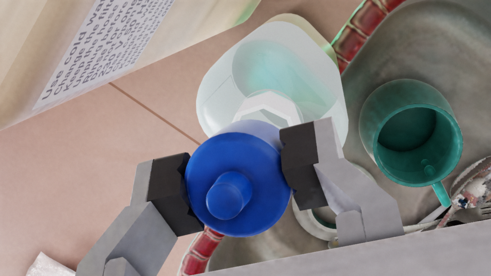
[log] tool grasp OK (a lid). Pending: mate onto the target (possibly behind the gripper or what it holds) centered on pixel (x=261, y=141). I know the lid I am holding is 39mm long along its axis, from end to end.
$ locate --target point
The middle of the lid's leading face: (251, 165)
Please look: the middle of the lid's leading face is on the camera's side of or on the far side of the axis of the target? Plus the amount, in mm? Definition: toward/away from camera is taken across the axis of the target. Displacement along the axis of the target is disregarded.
6.4 mm to the far side
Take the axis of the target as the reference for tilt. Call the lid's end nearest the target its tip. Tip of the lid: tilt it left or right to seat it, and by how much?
Left by 5°
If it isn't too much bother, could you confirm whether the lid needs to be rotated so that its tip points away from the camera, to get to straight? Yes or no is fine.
No
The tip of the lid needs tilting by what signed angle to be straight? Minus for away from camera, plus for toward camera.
+3°
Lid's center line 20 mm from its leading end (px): (238, 182)
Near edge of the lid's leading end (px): (268, 122)
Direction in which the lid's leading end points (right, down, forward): [0.19, -0.19, 0.96]
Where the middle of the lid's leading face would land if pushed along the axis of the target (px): (254, 159)
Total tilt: 6°
